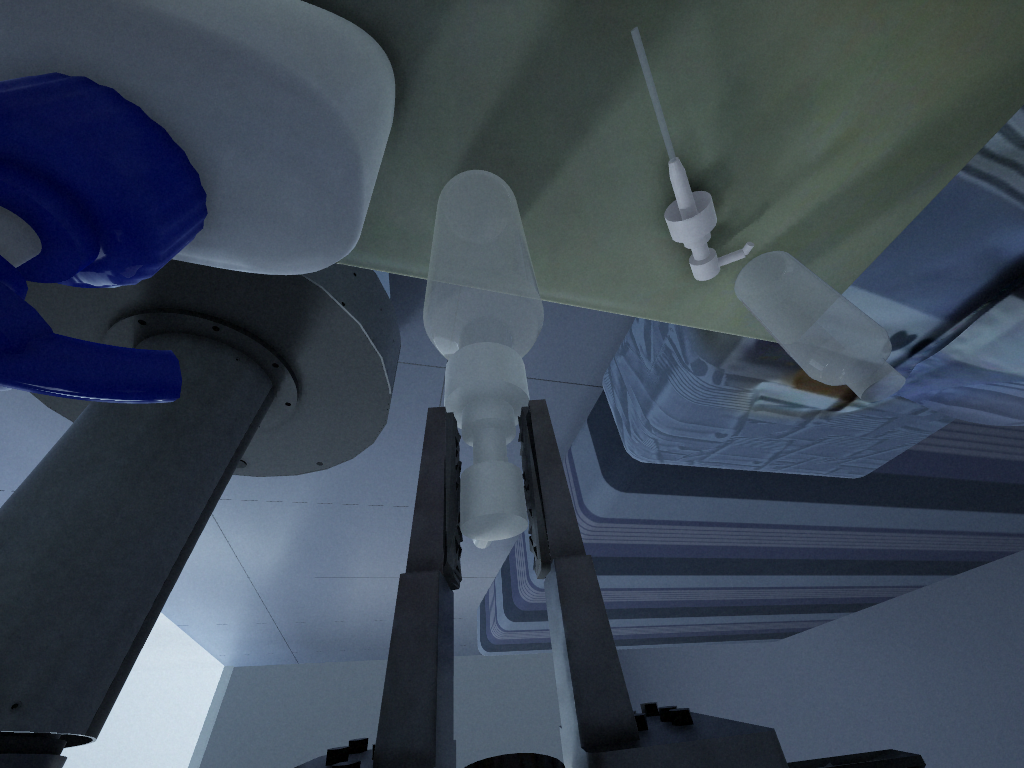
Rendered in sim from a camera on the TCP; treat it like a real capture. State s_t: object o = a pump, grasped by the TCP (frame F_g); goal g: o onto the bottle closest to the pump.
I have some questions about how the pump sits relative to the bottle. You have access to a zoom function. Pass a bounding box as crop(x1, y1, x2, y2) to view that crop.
crop(310, 280, 690, 660)
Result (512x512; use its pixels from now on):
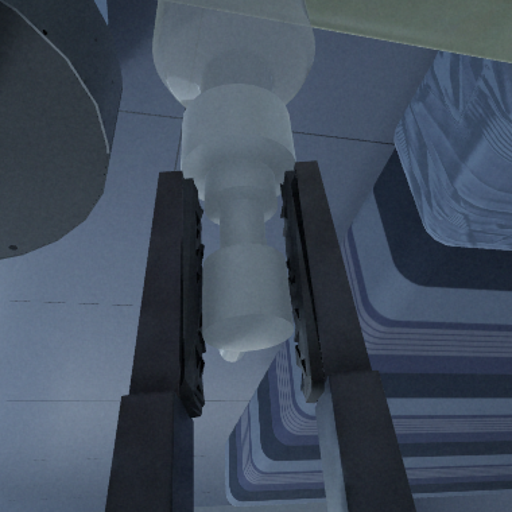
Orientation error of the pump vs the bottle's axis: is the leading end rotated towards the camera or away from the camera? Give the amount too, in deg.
Towards, 5°
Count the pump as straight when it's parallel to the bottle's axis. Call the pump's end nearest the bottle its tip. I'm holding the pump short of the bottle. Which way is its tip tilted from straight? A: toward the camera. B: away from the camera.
A
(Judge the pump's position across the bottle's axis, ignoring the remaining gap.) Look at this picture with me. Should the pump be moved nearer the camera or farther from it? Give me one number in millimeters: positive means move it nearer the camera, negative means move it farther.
-3.3 mm
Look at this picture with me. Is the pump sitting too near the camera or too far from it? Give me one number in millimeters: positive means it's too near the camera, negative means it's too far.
+3.3 mm
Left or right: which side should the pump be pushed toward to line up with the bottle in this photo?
right
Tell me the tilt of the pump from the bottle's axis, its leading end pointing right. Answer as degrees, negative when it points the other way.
0
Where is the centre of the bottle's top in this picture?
x=236, y=83
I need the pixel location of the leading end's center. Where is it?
x=236, y=121
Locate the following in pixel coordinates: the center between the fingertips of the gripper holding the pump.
x=240, y=192
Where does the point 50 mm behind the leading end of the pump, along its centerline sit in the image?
x=245, y=335
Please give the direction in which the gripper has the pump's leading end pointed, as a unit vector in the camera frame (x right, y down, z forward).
[-0.08, -0.76, 0.64]
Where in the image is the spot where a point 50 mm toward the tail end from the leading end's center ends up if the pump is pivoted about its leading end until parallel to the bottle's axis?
x=247, y=324
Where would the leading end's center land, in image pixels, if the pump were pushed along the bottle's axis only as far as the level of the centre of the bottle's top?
x=233, y=73
